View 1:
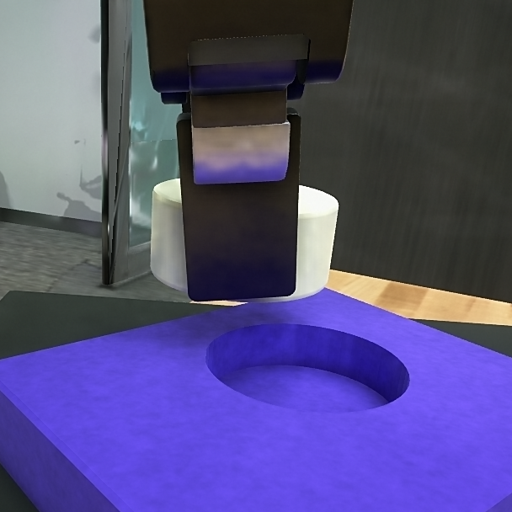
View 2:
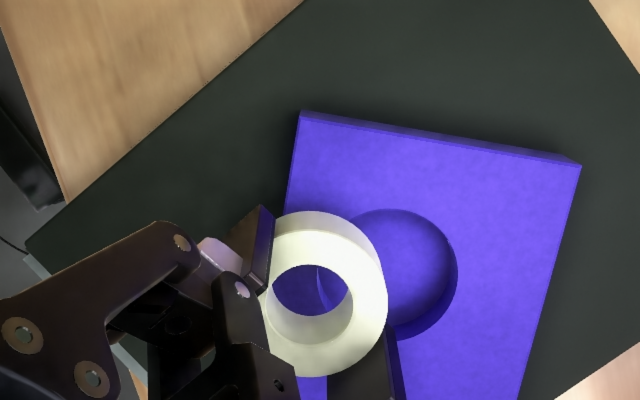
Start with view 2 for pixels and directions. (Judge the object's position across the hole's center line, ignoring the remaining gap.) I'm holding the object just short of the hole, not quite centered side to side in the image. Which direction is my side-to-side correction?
Rightward.
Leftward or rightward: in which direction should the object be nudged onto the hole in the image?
Rightward
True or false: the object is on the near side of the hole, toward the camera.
True
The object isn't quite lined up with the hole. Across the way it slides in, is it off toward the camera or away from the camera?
toward
